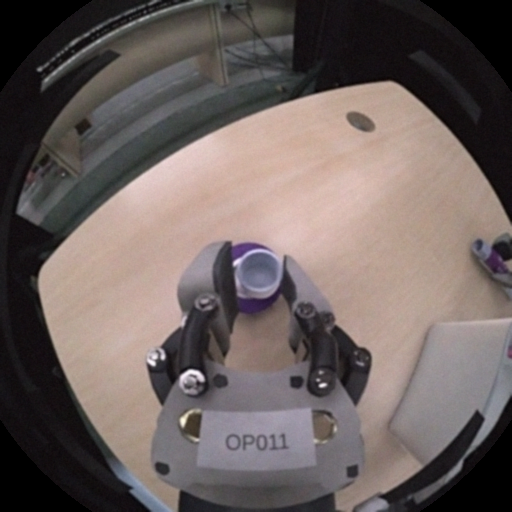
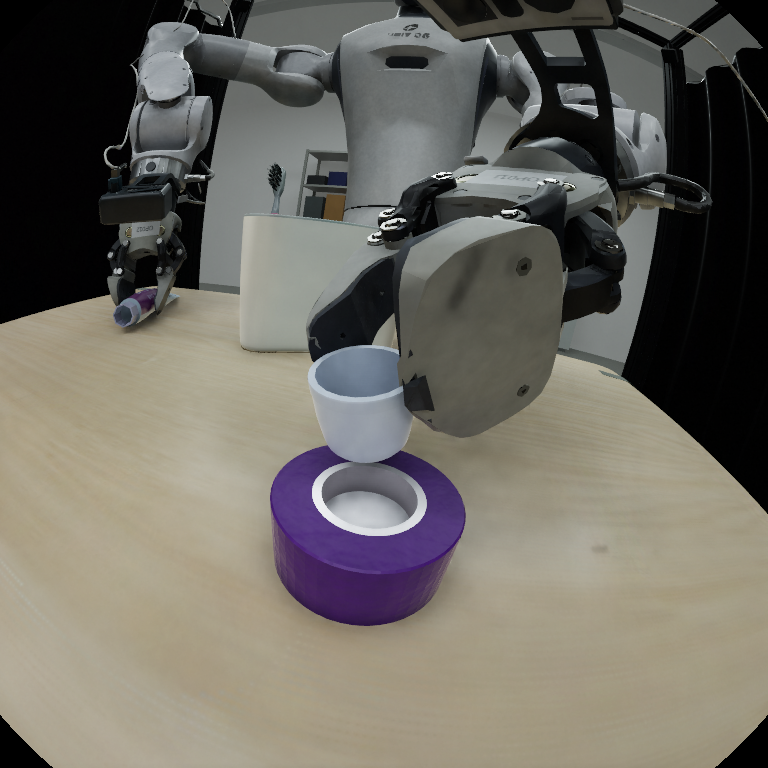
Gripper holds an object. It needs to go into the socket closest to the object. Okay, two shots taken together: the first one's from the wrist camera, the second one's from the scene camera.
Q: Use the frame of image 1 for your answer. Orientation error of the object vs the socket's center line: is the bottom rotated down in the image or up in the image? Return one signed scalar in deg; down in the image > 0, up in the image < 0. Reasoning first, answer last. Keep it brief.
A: Bottom at (260, 282)
20 mm back along its center line: (259, 271)
If it were straight, that would be at (260, 279)
The difference has a component of 7.9 px up in the image
At about 1.56 px/mm, that's 7.9 / 1.56 = 5.1 mm
Its top leans asin(5.1 / 20) = 15° that way, so its bottom points down in the image
=> 15
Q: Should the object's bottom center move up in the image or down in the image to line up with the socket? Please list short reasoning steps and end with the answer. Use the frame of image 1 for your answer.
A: Bottom at (260, 282), socket at (248, 277)
Gap along the axis ≈ 13.6 mm
Pushed straight in, it lands at (260, 284)
Its miss has a component of 7.1 px down in the image
Scale that way ≈ 1.25 px/mm
Offset = 7.1 / 1.25 = 5.7 mm
=> Up
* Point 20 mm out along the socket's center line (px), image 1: (246, 273)
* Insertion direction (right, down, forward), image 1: [0.03, 0.23, 0.97]
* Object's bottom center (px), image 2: (367, 435)
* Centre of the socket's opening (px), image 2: (370, 494)
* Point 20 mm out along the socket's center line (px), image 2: (379, 436)
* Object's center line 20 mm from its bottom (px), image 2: (363, 378)
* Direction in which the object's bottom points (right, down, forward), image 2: [0.02, 0.84, 0.54]
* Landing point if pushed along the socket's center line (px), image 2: (361, 471)
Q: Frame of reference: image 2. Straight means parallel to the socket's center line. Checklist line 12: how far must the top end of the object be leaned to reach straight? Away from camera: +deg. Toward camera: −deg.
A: 12°
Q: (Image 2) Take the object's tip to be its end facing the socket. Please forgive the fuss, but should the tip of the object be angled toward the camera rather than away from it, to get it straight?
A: Yes
